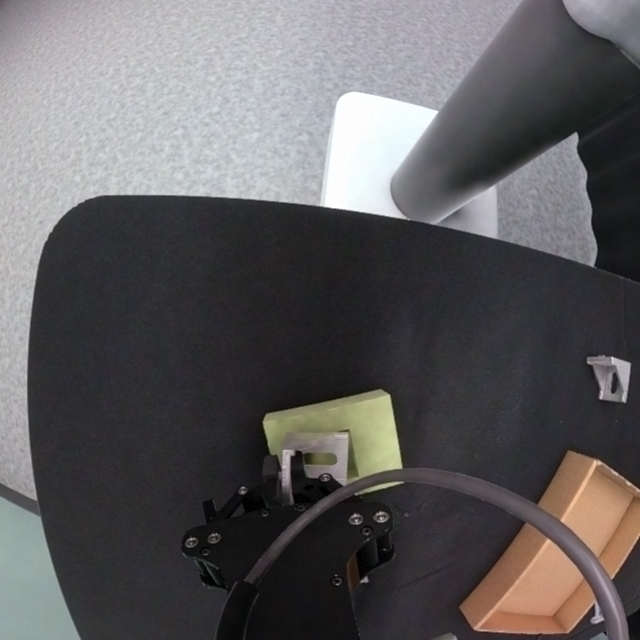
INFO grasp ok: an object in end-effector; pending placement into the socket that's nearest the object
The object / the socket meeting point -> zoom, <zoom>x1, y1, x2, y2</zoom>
<zoom>250, 390, 390, 530</zoom>
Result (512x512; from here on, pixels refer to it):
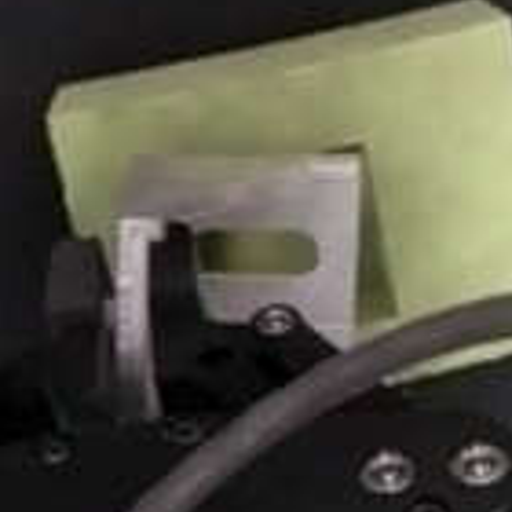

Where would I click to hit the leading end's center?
(238, 243)

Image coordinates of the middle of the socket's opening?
(268, 257)

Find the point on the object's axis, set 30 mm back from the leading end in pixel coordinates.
(247, 305)

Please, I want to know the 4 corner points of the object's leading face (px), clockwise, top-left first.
(136, 220), (341, 222), (339, 264), (135, 262)

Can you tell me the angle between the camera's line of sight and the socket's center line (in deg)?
21°

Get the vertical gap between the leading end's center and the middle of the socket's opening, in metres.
0.0096 m

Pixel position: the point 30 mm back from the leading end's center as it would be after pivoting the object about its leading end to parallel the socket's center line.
(248, 309)

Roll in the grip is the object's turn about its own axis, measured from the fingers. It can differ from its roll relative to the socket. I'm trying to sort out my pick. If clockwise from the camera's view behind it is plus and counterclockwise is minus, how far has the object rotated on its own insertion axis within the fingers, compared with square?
12°

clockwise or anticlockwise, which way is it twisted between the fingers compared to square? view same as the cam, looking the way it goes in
clockwise

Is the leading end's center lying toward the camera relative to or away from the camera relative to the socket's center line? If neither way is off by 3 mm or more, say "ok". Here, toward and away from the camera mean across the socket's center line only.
toward

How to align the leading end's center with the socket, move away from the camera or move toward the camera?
away

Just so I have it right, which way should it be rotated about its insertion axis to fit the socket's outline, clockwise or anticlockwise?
Anticlockwise

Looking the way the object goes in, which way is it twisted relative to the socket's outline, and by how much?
Clockwise, 13°
